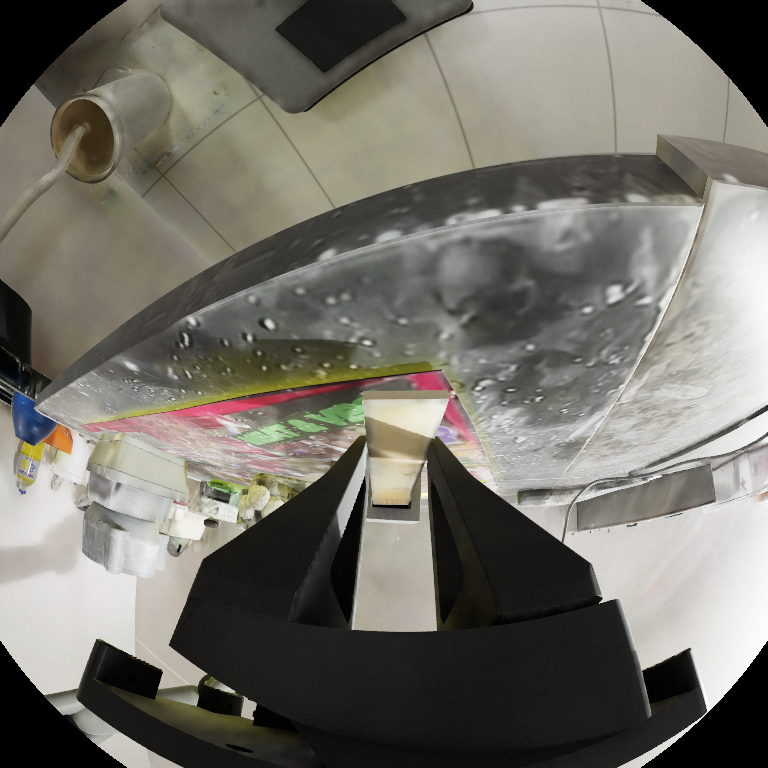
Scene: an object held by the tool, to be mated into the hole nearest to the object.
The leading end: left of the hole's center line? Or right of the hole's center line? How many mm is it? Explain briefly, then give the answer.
Leading end at (390, 502), hole at (391, 503)
Gap along the axis ≈ 2.5 mm
Pushed straight in, it lands at (390, 503)
Its miss has a component of 0.6 px left
Scale that way ≈ 1.58 px/mm
Offset = 0.6 / 1.58 = 0.4 mm
Final answer: left, 0.4 mm

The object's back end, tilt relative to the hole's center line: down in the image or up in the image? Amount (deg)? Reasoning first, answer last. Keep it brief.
Leading end at (390, 502)
50 mm back along its center line: (393, 481)
If it were straight, that would be at (393, 492)
The difference has a component of 11.1 px up in the image
At about 2.03 px/mm, that's 11.1 / 2.03 = 5.5 mm
Its back end leans asin(5.5 / 50) = 6° that way, so its leading end points down in the image
Final answer: up, 6 degrees
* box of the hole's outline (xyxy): [370, 496, 411, 509]
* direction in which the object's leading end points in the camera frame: [0.00, 0.55, 0.84]
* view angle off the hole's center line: 6 degrees
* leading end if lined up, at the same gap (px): (391, 502)
